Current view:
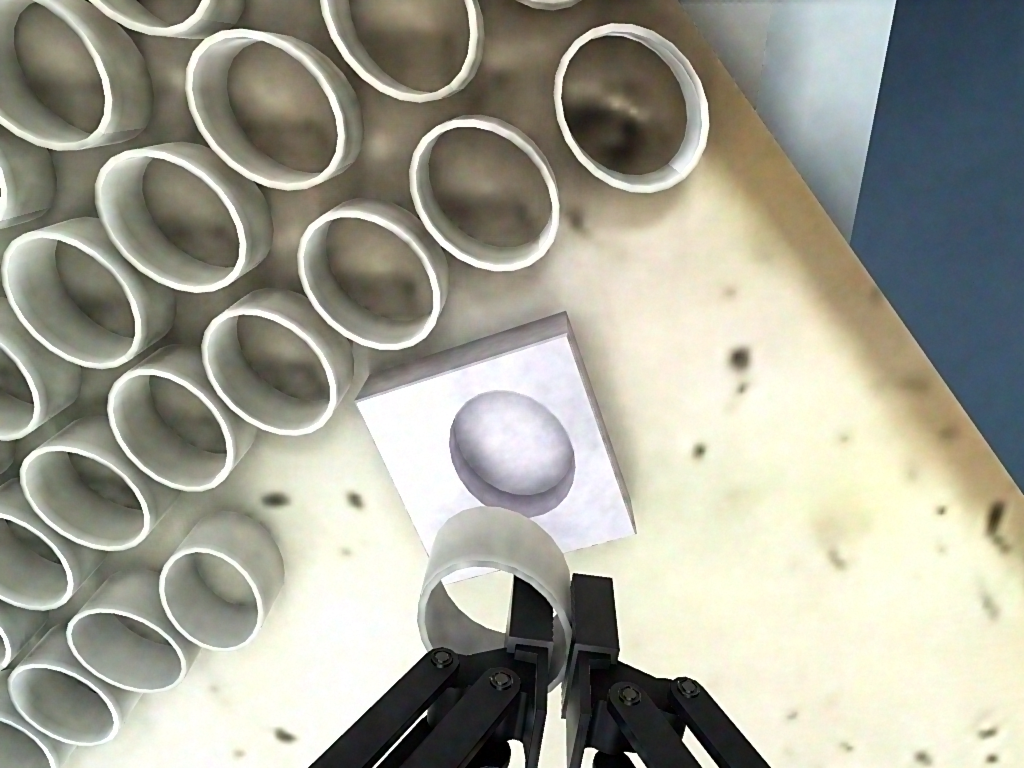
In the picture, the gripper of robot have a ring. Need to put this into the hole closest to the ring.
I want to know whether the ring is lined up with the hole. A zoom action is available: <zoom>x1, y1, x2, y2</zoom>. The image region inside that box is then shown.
<zoom>250, 230, 710, 690</zoom>
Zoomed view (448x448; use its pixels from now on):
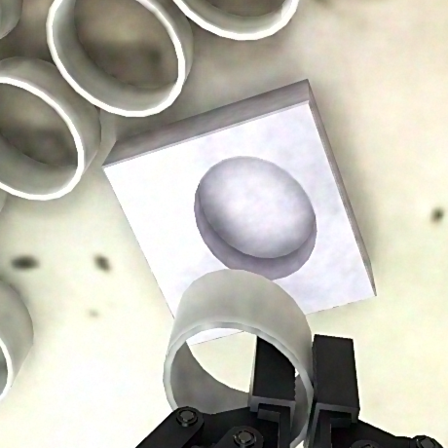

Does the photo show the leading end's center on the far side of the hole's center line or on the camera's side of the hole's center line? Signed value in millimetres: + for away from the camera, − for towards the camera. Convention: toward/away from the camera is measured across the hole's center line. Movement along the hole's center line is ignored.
10.5

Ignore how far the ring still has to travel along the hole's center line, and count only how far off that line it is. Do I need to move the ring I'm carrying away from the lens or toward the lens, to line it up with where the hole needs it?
I need to move it toward the lens.

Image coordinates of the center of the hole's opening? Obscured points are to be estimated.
[255, 220]

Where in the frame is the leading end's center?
[244, 335]

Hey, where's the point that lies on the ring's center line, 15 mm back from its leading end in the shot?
[240, 384]

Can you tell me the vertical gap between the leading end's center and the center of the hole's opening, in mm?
32.0 mm

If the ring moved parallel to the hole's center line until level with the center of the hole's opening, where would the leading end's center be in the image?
[252, 256]

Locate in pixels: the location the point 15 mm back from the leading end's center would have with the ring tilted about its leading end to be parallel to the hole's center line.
[240, 383]
